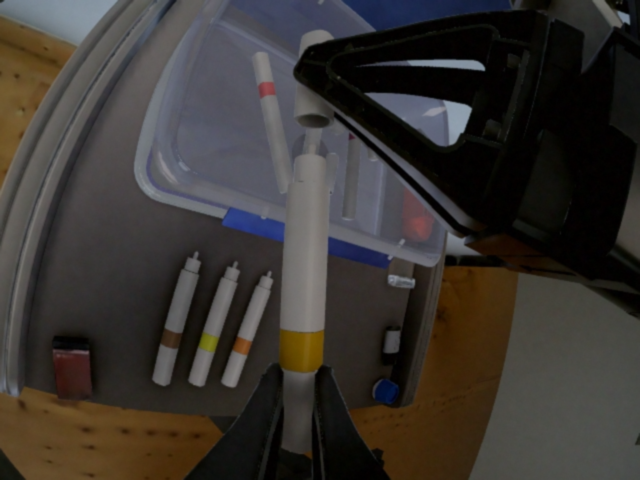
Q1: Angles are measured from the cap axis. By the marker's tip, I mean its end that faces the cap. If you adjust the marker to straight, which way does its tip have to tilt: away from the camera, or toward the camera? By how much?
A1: Toward the camera, 4.4 degrees
